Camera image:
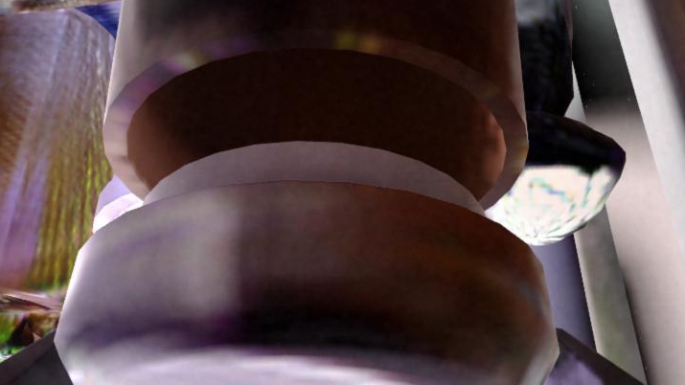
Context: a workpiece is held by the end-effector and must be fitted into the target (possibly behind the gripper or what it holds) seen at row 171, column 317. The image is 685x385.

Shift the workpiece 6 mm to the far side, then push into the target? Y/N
No. That move goes the wrong way. Swing the workpiece's back end 4.9° to the far side, pivoting on its leading end. Shift the workpiece 6 mm to the near side. Then guide it straight in.
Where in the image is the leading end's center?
(314, 246)
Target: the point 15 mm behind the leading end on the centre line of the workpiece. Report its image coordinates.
(312, 320)
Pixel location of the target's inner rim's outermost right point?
(500, 176)
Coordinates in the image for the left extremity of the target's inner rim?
(130, 166)
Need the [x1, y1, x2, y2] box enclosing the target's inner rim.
[126, 48, 504, 244]
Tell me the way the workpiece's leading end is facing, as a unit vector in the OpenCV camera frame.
[0.00, -0.82, 0.57]
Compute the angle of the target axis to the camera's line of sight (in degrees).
59.9
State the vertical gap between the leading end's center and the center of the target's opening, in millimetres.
13
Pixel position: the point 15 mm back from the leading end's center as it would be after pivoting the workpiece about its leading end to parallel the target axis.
(312, 322)
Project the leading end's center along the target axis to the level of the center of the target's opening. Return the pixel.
(316, 185)
